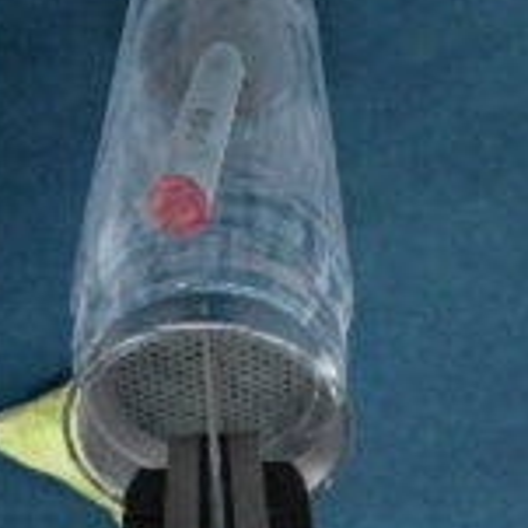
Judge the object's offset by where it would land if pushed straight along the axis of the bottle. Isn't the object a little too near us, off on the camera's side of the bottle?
Yes
